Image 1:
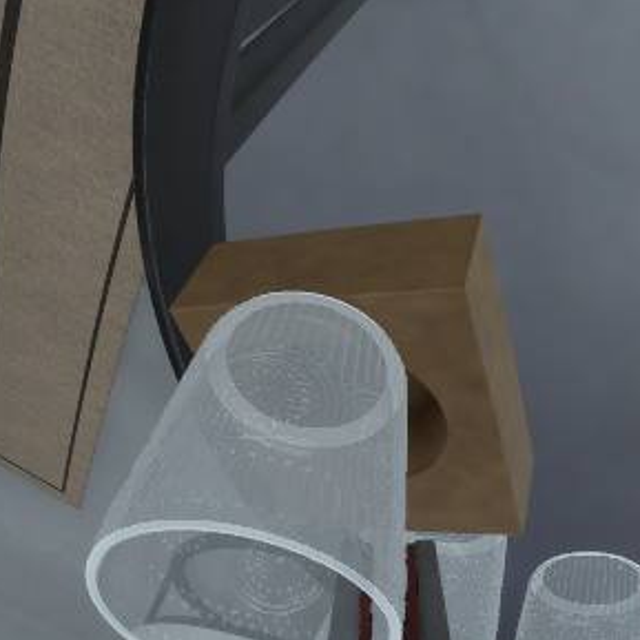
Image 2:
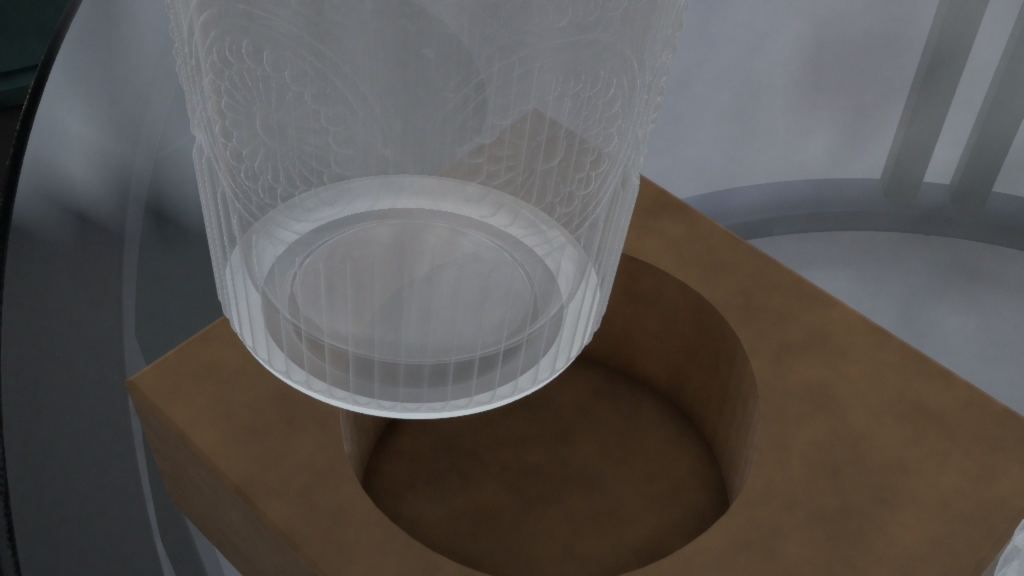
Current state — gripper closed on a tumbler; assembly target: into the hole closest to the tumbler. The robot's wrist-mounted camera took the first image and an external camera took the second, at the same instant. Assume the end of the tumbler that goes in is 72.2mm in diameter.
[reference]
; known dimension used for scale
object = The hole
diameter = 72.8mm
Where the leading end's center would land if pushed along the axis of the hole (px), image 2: (415, 314)
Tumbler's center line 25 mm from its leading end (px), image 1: (291, 421)

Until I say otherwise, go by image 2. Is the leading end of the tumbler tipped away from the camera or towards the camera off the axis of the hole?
Towards

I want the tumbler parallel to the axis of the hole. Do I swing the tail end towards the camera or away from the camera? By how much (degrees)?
9° towards
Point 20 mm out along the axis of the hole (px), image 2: (554, 317)

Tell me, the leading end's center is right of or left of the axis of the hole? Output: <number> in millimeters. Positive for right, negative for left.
-24

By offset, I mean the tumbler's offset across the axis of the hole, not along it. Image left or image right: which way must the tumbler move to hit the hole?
Image right
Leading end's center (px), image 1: (305, 369)
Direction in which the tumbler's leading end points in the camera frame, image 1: [0.13, -0.62, 0.78]
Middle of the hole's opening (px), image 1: (347, 418)
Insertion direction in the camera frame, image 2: [-0.01, 0.66, 0.75]
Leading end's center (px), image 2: (413, 296)
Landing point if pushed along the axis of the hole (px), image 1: (309, 359)
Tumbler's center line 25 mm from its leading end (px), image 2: (419, 181)
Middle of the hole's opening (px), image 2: (549, 391)

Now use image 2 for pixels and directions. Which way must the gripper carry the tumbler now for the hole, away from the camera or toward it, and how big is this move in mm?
Toward the camera, 18 mm.

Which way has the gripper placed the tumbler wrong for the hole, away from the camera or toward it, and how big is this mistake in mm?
Away from the camera, 18 mm.
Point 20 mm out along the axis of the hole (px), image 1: (332, 461)
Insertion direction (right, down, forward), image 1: [0.28, -0.67, 0.69]

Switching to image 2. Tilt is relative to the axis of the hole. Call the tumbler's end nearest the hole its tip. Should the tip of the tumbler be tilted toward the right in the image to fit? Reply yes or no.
yes
